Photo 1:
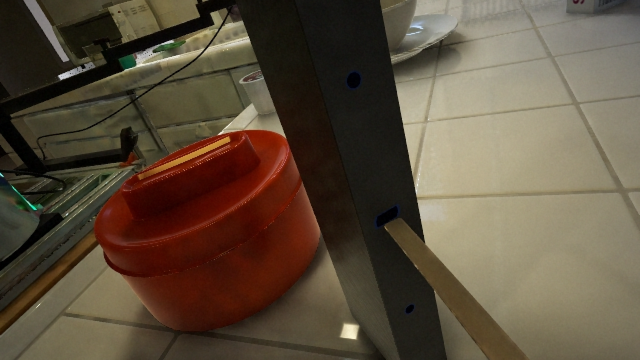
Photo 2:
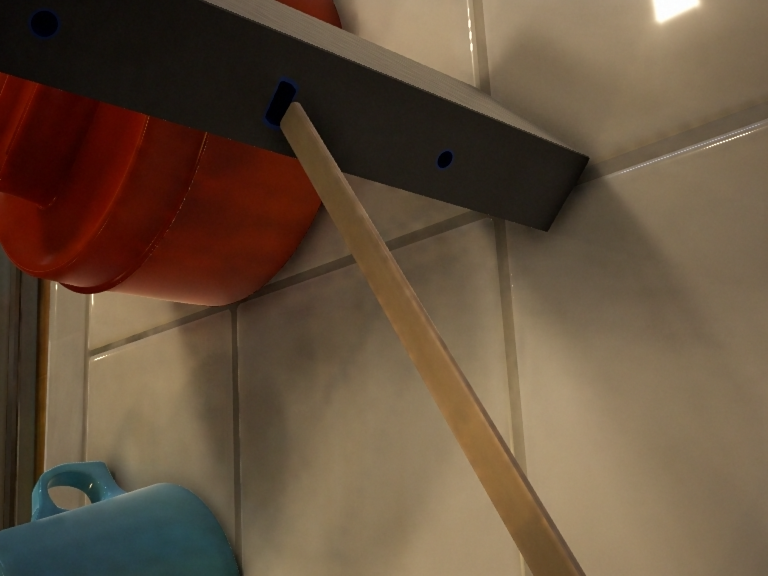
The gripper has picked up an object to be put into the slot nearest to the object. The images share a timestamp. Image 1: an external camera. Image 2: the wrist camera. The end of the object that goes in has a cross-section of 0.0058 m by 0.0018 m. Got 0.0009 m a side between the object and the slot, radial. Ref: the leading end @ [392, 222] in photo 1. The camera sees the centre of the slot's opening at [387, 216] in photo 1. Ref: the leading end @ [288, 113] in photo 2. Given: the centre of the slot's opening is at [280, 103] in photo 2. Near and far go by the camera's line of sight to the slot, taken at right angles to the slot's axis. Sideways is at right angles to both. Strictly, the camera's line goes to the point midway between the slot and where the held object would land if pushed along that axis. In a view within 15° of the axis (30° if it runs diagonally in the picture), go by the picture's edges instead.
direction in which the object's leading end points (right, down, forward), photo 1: [-0.23, -0.41, 0.88]
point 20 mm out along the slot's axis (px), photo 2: [340, 153]
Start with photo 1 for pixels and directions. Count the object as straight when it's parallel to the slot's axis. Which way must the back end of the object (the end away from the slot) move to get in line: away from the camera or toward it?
Away from the camera
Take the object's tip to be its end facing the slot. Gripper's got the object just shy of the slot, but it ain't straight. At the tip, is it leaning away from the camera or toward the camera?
Away
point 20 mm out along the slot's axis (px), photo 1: [436, 252]
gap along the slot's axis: 3 mm
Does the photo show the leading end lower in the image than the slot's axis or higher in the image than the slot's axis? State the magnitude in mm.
0 mm
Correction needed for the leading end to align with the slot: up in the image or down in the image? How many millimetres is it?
0 mm
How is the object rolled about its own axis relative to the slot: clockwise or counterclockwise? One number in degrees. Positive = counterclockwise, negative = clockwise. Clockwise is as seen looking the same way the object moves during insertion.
2
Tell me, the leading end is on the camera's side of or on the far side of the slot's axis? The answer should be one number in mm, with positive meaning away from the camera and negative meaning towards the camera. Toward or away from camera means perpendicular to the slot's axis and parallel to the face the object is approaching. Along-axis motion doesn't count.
0
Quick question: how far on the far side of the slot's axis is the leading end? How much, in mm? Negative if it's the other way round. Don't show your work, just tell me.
0
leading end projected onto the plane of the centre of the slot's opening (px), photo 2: [280, 106]
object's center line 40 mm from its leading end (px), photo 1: [480, 334]
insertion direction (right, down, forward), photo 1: [-0.44, -0.35, 0.82]
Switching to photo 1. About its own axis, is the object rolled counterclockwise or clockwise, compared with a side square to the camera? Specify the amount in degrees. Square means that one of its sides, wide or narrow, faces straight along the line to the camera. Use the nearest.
clockwise, 16°
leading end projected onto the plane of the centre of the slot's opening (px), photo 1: [386, 217]
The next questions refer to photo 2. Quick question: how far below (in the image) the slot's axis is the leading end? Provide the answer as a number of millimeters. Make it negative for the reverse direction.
0
